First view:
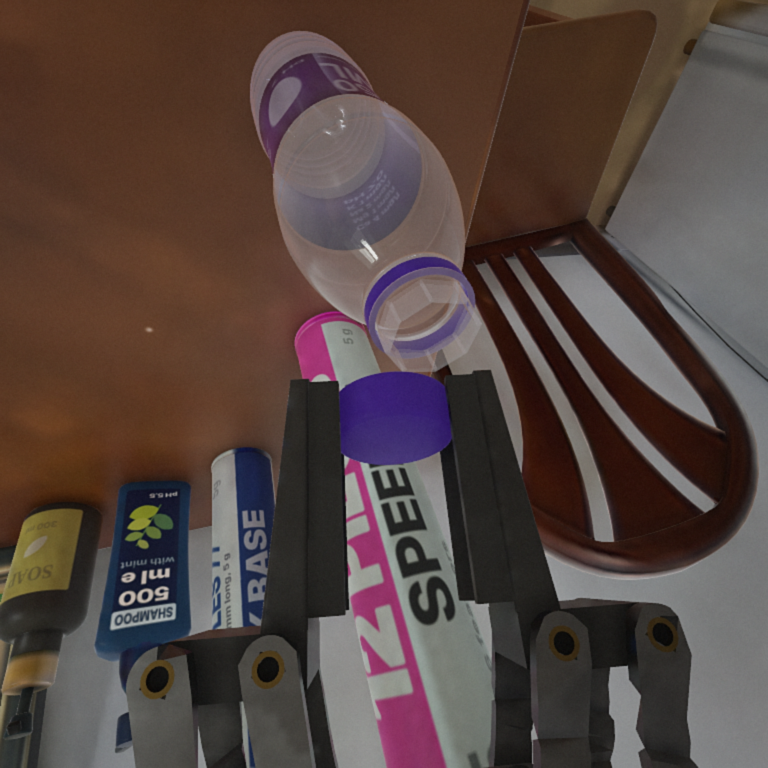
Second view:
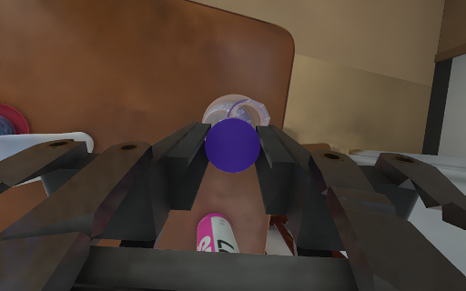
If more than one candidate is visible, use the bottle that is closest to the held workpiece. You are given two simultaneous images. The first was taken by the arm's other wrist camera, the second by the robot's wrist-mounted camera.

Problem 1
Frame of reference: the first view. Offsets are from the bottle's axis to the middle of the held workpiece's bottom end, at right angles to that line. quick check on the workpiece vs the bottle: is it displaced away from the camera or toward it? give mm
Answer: away from the camera, 10.9 mm
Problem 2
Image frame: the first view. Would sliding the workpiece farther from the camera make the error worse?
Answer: Yes
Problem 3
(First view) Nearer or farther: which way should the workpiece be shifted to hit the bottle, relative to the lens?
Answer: Nearer
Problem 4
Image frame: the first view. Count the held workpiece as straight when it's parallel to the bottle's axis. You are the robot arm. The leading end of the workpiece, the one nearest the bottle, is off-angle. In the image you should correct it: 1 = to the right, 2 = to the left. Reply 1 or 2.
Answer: 2
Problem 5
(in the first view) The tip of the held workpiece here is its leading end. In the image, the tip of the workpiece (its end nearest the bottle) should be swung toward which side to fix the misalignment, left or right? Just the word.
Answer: left
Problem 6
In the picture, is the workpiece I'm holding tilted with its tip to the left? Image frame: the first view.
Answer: No
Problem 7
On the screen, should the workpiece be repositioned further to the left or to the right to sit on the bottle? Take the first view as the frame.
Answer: It should be repositioned further to the right.
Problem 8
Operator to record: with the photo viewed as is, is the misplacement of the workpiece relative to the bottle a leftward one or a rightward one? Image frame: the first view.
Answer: Leftward
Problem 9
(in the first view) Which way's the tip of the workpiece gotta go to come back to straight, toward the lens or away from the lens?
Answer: Away
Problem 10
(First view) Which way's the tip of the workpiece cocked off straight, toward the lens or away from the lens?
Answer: Toward
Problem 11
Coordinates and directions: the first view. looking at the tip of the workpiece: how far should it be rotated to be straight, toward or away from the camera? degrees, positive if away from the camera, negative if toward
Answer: +4°
